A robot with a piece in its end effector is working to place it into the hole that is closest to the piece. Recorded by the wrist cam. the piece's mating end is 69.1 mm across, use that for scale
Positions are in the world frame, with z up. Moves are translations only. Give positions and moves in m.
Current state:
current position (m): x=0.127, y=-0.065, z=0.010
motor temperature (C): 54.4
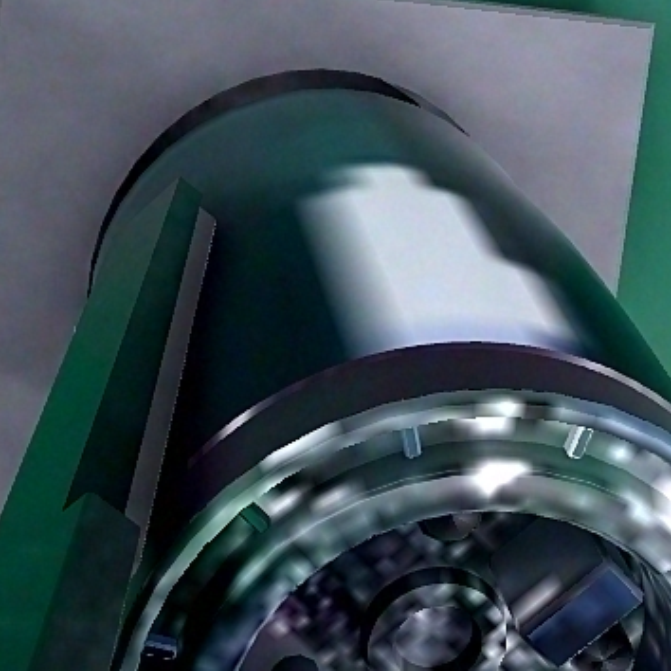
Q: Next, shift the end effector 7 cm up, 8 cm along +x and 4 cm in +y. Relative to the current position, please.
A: x=0.080, y=0.040, z=0.070
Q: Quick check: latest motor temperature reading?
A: 54.4 C
